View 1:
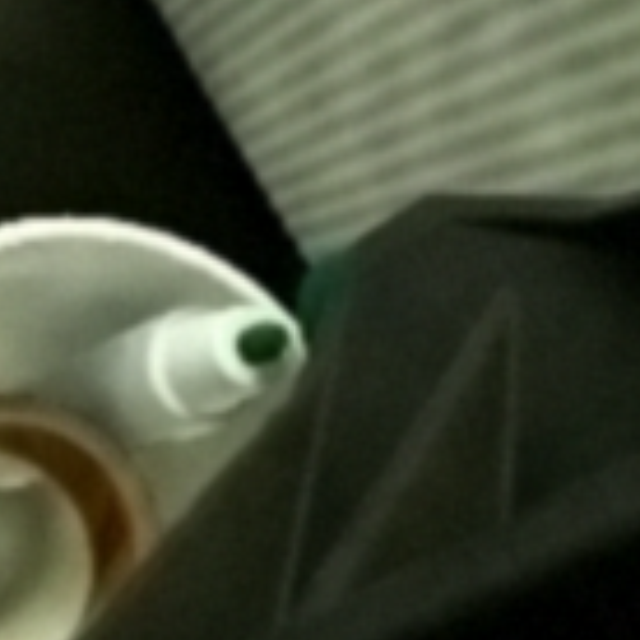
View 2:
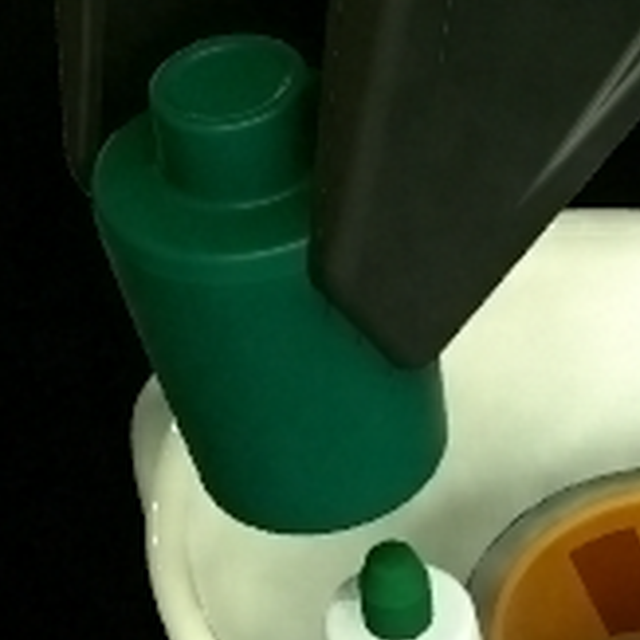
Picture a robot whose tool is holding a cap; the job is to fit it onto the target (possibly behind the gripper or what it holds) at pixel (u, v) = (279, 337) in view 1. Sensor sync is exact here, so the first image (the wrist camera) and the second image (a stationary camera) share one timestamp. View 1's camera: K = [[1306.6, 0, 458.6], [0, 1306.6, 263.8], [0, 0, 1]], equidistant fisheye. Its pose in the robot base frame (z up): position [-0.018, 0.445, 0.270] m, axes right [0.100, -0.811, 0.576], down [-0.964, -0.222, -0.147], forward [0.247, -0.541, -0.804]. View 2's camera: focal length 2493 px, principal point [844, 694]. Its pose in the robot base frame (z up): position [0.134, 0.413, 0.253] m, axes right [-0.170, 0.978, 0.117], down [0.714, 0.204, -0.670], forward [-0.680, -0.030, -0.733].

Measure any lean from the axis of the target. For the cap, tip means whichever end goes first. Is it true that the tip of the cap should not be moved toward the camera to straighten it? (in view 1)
Yes

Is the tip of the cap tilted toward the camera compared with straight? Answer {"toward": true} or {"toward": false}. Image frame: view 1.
{"toward": true}

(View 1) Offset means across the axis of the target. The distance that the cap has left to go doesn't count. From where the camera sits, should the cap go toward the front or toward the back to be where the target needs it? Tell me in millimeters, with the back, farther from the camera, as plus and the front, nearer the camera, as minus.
-4 mm

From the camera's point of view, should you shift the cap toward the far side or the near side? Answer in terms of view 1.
The near side
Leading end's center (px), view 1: [350, 319]
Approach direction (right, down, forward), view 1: [-0.58, 0.15, 0.80]
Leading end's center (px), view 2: [325, 449]
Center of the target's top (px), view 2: [391, 552]
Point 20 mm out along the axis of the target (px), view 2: [387, 336]
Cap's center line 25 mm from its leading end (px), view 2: [243, 152]
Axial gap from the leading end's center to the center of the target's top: 11 mm
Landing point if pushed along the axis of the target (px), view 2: [330, 559]
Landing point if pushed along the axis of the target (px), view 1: [308, 328]
